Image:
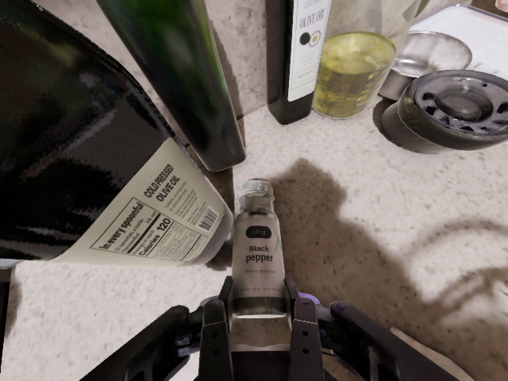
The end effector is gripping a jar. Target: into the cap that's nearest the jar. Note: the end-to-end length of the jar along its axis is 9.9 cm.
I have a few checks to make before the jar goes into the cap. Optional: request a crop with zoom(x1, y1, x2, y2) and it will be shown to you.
zoom(170, 140, 370, 340)
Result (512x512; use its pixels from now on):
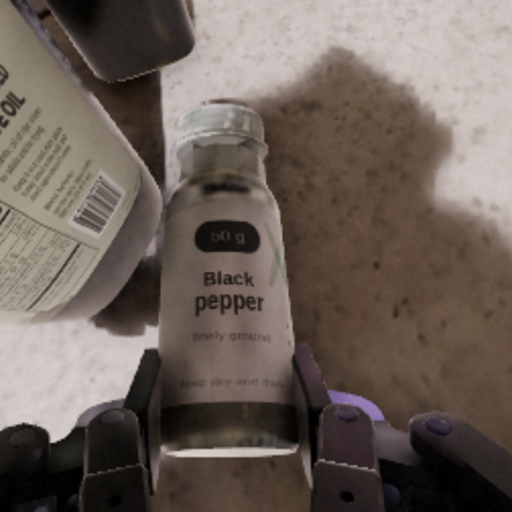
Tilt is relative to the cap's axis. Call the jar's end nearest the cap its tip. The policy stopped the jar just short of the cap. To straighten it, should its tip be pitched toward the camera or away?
Its tip should be pitched toward the camera.
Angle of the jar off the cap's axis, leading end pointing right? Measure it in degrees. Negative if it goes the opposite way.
1
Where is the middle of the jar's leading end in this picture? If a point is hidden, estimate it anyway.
(221, 169)
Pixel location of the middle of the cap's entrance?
(219, 154)
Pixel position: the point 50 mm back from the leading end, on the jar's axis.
(224, 284)
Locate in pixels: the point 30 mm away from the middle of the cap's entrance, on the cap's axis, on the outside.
(222, 220)
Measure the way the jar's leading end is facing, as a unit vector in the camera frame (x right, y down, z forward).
[-0.01, -0.77, 0.63]
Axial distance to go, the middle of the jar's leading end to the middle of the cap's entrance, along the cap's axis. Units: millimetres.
7.9 mm
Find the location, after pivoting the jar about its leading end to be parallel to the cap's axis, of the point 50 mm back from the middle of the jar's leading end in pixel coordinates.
(227, 290)
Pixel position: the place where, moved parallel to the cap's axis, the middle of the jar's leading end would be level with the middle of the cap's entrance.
(220, 152)
